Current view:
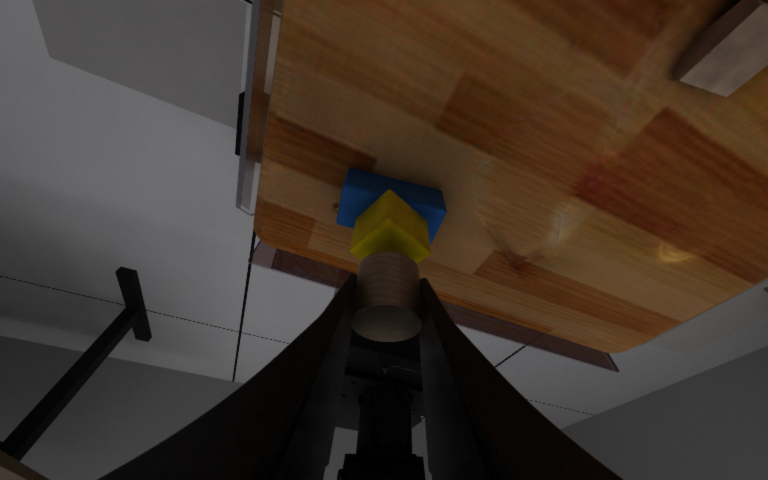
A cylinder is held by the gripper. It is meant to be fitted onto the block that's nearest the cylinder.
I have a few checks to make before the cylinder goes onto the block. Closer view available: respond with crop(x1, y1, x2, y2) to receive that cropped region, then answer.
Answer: crop(290, 190, 470, 370)
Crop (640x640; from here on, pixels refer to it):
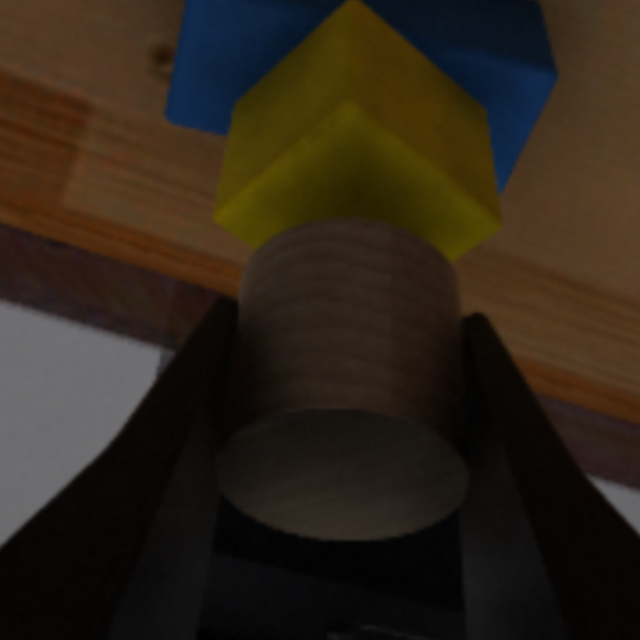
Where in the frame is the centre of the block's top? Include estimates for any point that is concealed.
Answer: (356, 225)
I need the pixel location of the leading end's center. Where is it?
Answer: (350, 292)
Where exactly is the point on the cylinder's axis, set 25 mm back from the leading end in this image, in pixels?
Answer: (342, 451)
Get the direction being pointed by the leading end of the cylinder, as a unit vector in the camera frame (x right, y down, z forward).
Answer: [0.05, -0.69, 0.72]
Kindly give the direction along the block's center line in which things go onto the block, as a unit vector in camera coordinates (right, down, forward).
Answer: [0.03, -0.63, 0.77]
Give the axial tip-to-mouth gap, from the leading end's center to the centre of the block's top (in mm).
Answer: 14.0 mm
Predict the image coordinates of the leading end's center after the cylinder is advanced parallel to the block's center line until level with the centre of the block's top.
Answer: (352, 225)
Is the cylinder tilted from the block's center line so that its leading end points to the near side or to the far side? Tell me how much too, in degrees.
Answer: Near side, 4°
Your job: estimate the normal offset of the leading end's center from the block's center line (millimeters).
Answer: 0.7 mm
